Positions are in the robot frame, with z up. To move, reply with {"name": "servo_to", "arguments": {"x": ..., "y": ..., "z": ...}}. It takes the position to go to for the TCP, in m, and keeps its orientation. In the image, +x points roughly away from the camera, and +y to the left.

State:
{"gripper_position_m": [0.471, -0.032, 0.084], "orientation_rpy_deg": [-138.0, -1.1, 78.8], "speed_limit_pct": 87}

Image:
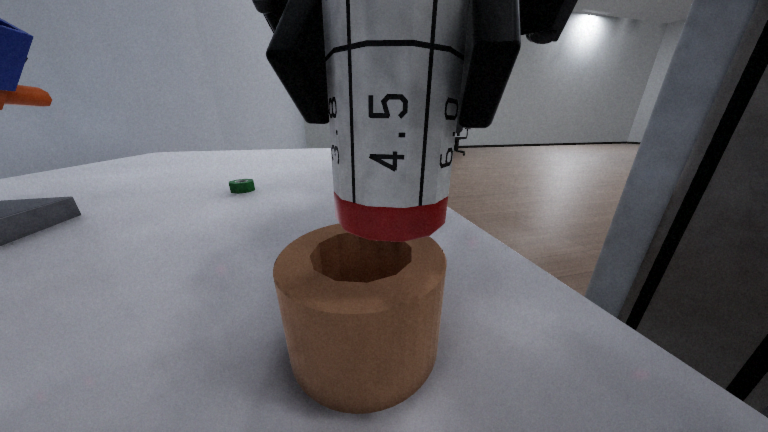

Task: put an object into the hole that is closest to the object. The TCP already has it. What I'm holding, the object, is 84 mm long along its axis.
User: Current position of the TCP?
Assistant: [0.471, -0.032, 0.084]
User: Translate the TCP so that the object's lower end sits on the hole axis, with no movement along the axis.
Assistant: {"name": "servo_to", "arguments": {"x": 0.478, "y": -0.023, "z": 0.084}}
